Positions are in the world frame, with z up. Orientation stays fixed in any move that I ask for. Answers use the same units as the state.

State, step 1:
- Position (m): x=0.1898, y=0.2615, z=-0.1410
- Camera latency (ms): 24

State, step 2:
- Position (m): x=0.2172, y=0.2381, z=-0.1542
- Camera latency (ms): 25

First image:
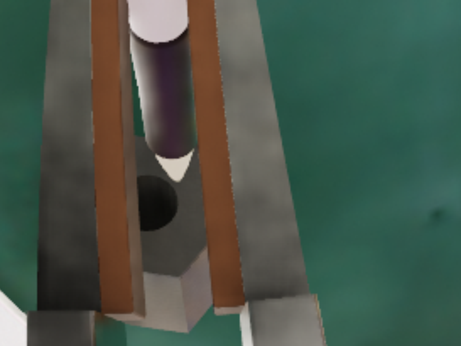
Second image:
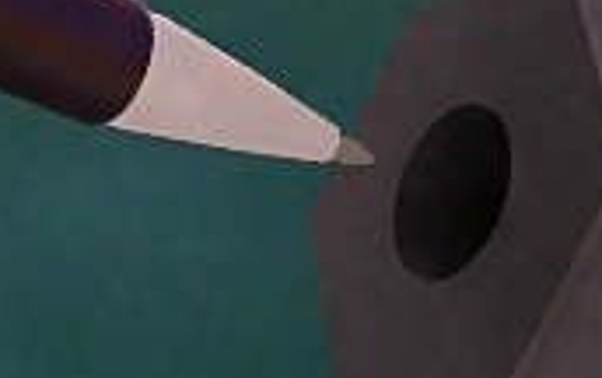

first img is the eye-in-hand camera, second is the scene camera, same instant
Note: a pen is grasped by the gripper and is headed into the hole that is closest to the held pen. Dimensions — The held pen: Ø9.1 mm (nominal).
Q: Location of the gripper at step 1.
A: x=0.1898, y=0.2615, z=-0.1410
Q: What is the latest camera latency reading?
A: 25 ms
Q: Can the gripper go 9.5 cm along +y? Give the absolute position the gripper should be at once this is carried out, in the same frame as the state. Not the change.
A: x=0.2172, y=0.3331, z=-0.1542
